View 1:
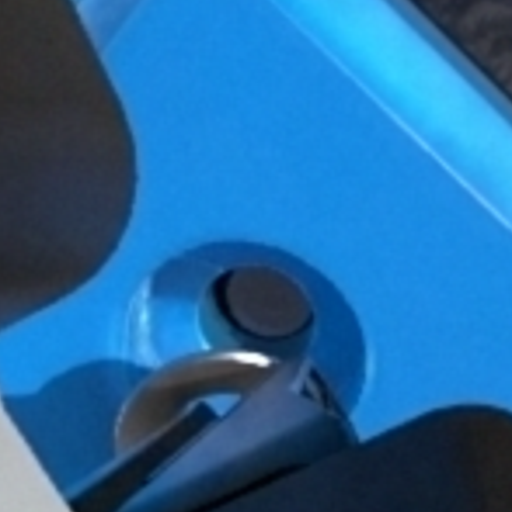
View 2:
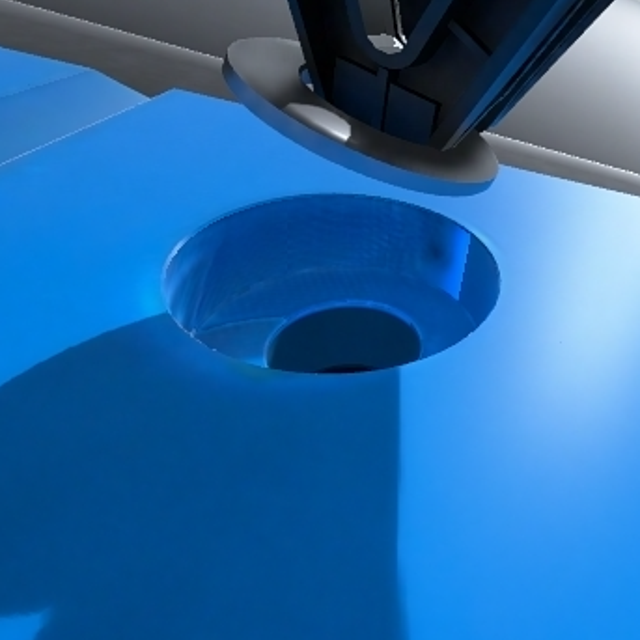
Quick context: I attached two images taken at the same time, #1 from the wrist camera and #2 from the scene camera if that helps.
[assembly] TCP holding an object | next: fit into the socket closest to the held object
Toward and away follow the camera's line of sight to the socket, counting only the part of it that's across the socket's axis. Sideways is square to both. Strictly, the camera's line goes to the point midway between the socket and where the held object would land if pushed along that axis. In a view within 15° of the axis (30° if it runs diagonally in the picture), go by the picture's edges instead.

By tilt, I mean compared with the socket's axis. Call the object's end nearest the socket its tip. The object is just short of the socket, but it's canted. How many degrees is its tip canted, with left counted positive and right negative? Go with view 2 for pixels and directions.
+17°

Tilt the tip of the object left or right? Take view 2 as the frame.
Right

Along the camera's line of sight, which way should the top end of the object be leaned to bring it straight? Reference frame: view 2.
Toward the camera

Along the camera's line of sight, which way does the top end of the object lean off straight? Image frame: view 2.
Away from the camera

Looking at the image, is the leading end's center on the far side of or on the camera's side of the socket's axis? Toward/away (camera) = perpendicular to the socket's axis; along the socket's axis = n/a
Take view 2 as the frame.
Camera's side

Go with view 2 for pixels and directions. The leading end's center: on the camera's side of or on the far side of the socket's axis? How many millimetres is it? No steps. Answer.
Camera's side, 1.7 mm
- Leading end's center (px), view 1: (219, 435)
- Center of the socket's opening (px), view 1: (241, 358)
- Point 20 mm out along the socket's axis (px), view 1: (220, 416)
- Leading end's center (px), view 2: (375, 125)
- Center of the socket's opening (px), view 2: (354, 264)
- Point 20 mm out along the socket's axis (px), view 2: (364, 132)
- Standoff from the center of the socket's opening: 21.8 mm
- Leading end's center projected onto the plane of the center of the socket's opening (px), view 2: (363, 272)
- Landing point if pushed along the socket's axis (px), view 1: (243, 370)
